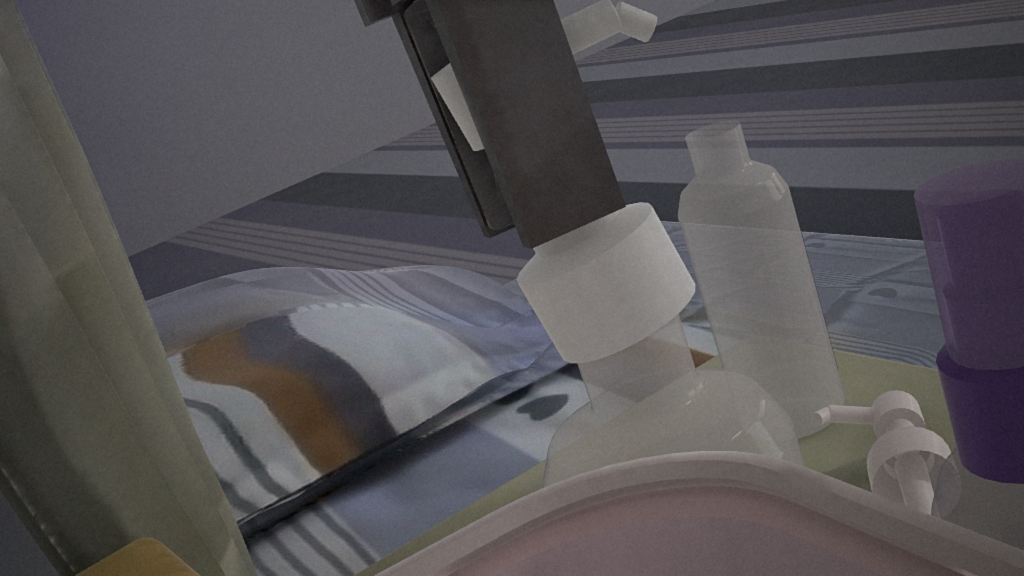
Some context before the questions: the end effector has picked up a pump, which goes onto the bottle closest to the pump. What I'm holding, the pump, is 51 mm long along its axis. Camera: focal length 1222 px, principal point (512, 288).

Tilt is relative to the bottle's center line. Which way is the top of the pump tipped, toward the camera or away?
away

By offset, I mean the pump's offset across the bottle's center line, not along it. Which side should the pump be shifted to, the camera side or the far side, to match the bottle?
The far side, 6 mm.

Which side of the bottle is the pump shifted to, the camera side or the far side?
The camera side, 6 mm.

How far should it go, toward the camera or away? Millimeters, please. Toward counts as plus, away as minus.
-6 mm

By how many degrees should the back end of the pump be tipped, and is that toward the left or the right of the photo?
9°, toward the right.

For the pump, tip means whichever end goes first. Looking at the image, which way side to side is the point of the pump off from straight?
Right

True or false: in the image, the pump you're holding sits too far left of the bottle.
False

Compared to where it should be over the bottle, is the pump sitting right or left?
right
